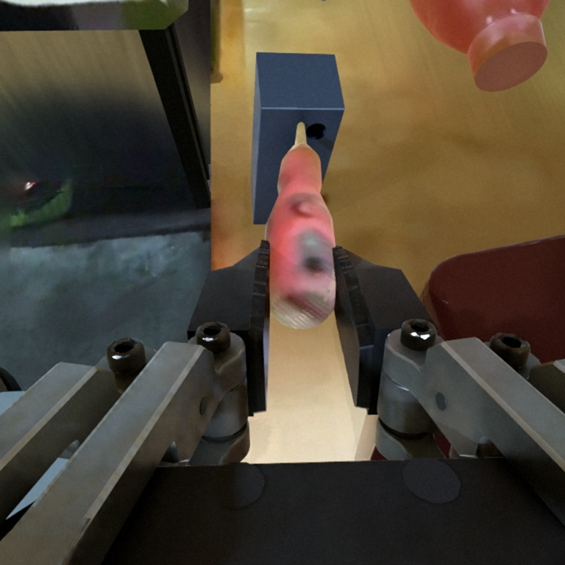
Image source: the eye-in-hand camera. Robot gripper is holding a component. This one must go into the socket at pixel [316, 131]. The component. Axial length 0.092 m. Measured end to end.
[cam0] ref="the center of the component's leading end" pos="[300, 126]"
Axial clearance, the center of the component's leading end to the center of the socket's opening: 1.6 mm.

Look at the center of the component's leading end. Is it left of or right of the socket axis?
left

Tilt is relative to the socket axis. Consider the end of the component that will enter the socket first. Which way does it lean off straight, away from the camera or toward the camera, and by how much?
Away from the camera, 15°
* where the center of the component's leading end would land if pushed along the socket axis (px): [300, 123]

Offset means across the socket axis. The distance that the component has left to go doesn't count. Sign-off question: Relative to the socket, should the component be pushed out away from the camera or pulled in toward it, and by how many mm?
Out away from the camera, 6.5 mm

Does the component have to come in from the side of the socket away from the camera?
No
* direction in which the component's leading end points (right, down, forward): [0.01, -0.79, 0.62]

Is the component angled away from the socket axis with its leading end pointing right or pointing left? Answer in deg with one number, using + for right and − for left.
3

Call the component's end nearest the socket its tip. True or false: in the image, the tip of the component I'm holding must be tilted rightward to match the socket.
False
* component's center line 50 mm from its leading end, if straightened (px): [314, 233]
